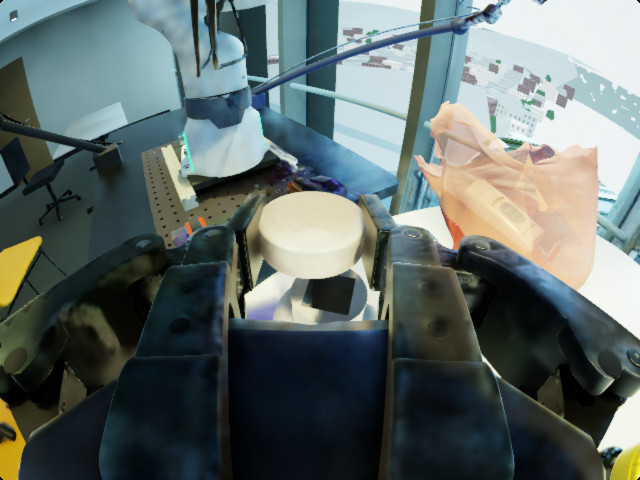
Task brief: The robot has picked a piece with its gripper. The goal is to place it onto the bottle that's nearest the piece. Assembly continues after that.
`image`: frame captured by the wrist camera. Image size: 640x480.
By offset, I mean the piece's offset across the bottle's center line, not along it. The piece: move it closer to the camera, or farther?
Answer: Closer
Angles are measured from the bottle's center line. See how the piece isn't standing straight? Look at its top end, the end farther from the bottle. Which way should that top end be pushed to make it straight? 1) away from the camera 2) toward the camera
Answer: 2
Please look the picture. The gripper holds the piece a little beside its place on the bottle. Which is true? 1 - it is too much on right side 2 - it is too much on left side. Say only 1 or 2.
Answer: 2
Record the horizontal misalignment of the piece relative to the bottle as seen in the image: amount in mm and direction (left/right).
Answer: 8 mm left
